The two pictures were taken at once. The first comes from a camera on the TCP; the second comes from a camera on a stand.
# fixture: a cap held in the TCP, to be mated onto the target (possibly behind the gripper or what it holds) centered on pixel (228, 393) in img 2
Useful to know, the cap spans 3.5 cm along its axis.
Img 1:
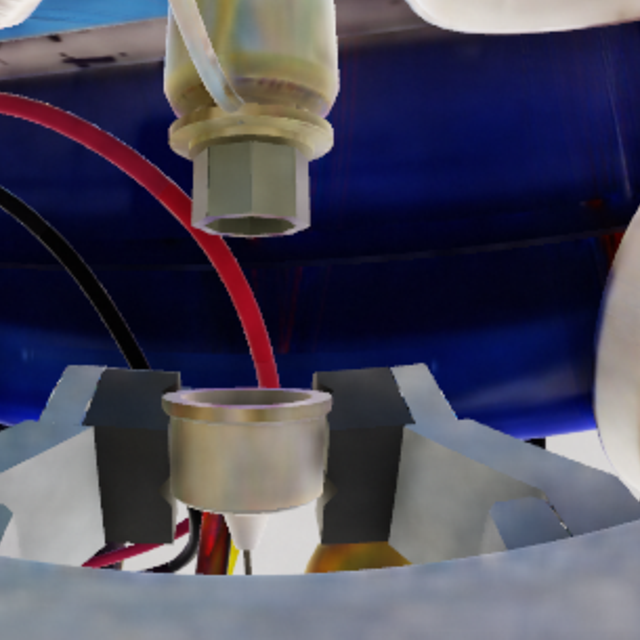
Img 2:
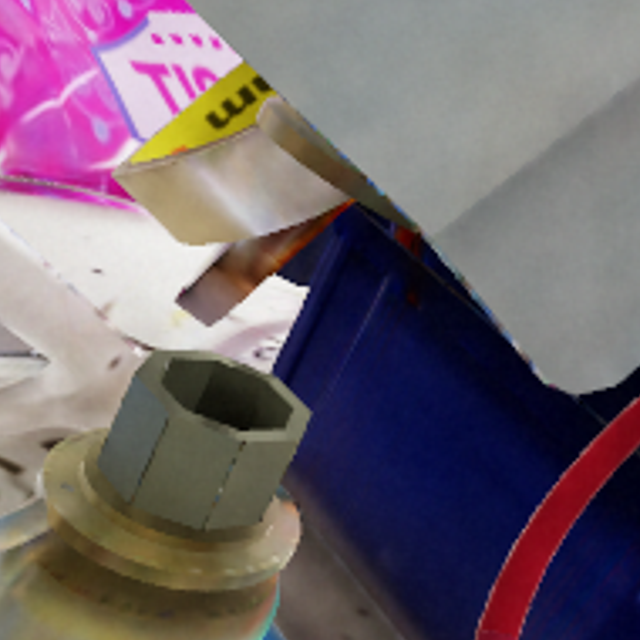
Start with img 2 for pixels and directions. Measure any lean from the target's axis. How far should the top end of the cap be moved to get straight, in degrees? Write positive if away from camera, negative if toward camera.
-2°
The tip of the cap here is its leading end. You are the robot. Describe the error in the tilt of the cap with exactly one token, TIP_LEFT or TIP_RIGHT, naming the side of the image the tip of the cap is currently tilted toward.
TIP_LEFT
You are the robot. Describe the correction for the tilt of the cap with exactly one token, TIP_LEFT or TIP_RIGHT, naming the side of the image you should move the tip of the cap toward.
TIP_RIGHT
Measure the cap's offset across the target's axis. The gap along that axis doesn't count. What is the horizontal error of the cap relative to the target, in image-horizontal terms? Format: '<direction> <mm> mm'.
right 3.6 mm
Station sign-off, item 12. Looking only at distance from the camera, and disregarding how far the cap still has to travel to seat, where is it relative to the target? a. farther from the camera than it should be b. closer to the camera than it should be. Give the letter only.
a
